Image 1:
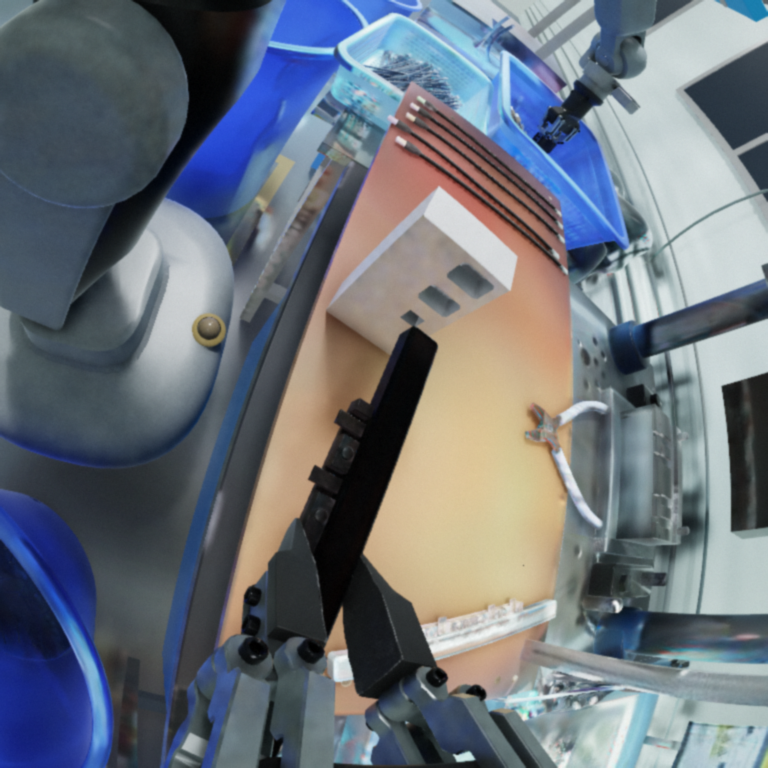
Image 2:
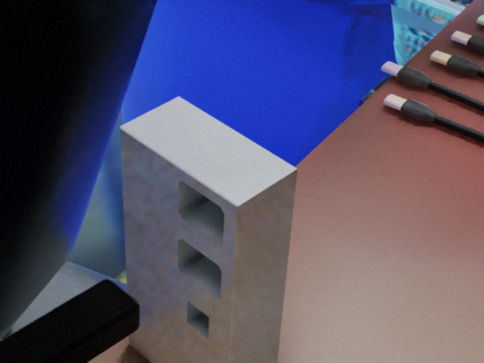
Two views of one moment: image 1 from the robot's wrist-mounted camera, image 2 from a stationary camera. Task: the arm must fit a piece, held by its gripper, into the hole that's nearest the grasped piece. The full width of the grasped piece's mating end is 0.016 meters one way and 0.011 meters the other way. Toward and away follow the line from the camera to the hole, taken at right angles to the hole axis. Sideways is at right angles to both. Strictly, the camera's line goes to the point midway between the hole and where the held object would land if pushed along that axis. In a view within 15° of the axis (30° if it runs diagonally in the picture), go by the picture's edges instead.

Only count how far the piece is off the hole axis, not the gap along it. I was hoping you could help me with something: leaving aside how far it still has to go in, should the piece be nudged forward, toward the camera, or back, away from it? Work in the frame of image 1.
back
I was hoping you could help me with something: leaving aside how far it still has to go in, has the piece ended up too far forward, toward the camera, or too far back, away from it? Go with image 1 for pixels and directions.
forward
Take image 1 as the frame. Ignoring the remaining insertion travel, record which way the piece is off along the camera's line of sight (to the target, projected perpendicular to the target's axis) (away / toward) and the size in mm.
Toward, 3.5 mm
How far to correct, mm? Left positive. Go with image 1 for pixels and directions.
-2.0 mm
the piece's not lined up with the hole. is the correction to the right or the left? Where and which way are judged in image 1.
to the right
